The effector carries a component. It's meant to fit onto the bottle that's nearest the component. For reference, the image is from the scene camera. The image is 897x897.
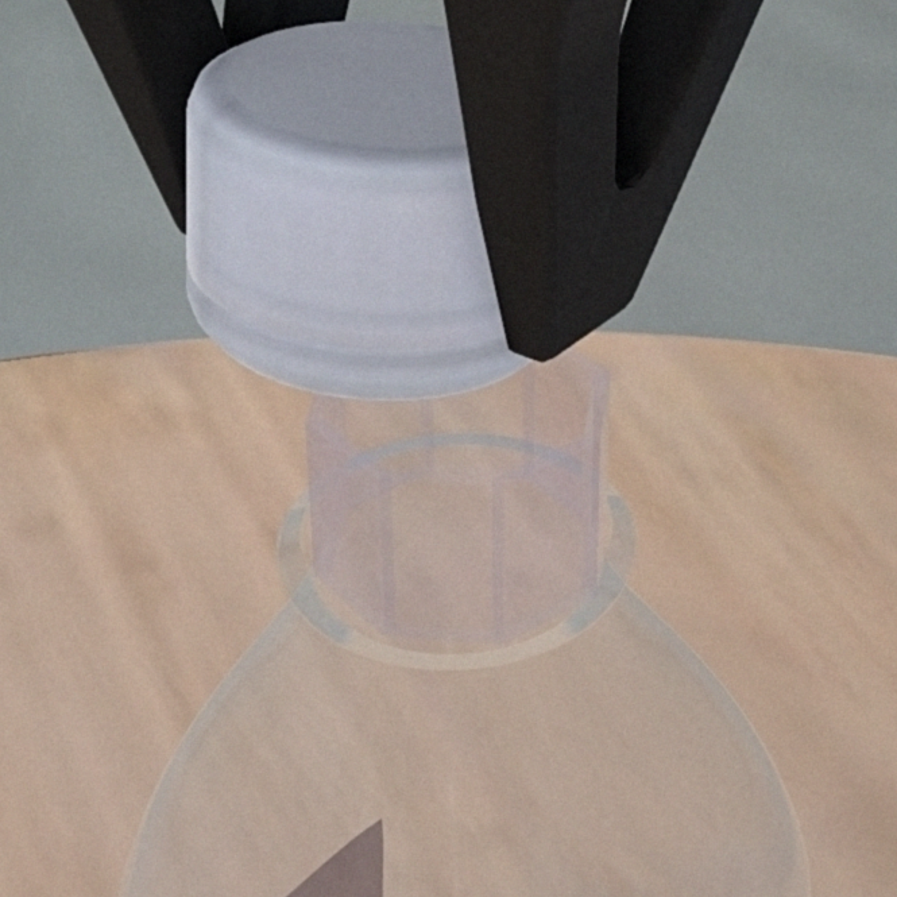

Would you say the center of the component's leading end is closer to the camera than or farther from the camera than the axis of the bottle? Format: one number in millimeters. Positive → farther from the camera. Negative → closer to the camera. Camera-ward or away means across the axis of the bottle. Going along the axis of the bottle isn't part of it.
1.1
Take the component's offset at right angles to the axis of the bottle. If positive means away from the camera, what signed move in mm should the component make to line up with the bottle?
-1.1 mm
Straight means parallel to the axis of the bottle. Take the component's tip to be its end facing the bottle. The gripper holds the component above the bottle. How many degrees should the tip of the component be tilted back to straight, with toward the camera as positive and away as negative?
-5.4°
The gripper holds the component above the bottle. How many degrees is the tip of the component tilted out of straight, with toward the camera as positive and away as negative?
+5.4°
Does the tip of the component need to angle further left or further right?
Further right
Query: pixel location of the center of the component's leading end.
[377, 318]
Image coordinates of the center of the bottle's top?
[459, 396]
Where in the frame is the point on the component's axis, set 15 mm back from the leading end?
[385, 157]
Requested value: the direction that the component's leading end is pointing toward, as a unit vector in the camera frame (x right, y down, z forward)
[-0.06, 0.89, 0.45]
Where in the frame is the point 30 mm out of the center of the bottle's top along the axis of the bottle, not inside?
[453, 87]
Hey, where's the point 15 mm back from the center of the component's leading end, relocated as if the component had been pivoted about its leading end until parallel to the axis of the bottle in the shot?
[371, 164]
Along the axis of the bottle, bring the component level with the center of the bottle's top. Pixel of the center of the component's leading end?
[380, 391]
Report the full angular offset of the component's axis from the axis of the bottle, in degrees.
6.9
